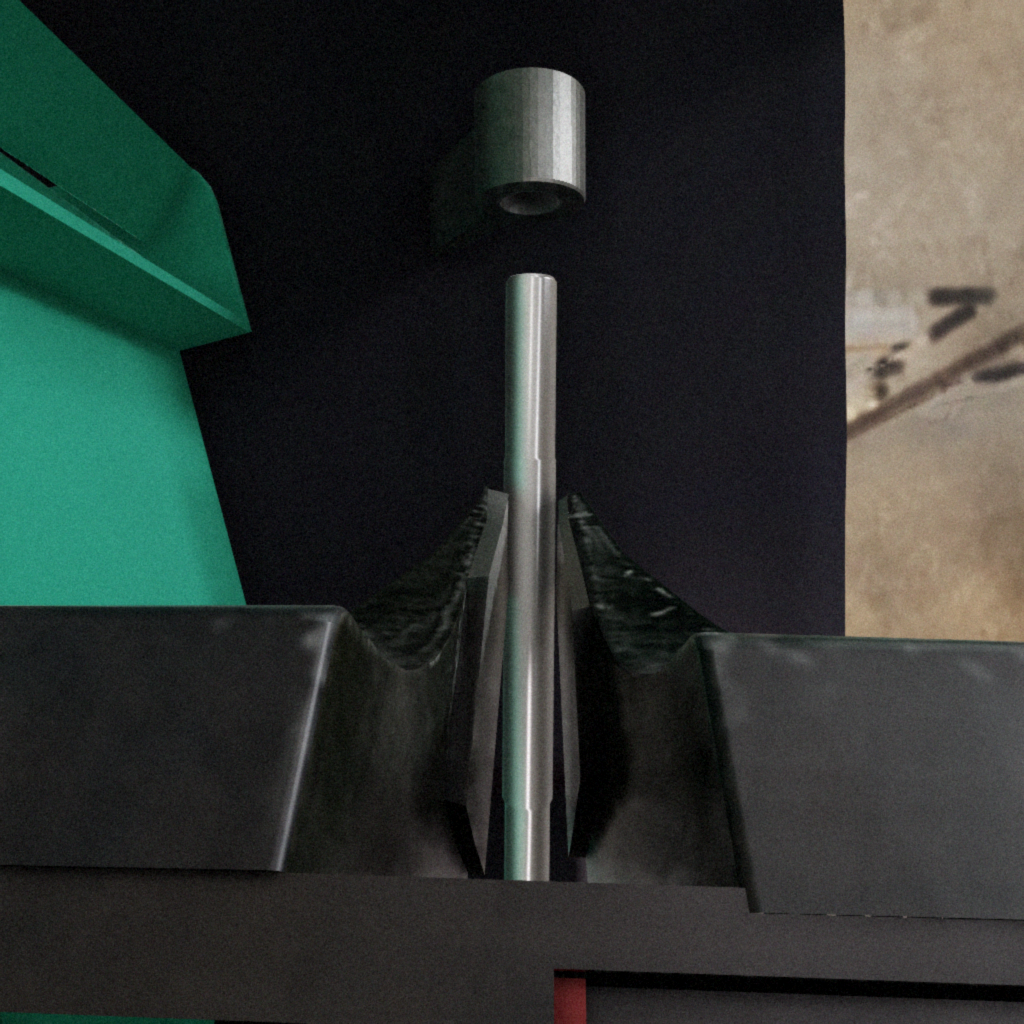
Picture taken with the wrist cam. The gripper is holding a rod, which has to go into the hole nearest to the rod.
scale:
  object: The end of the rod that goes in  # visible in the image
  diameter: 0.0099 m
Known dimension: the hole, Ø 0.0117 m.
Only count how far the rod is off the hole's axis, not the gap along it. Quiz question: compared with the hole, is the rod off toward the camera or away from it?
Toward it

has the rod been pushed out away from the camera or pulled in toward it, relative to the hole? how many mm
pulled in toward the camera, 4 mm

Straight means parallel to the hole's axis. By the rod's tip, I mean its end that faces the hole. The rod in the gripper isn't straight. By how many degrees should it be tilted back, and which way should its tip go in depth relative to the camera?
4°, tip away from the camera

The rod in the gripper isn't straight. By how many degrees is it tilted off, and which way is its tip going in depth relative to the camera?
4°, tip toward the camera
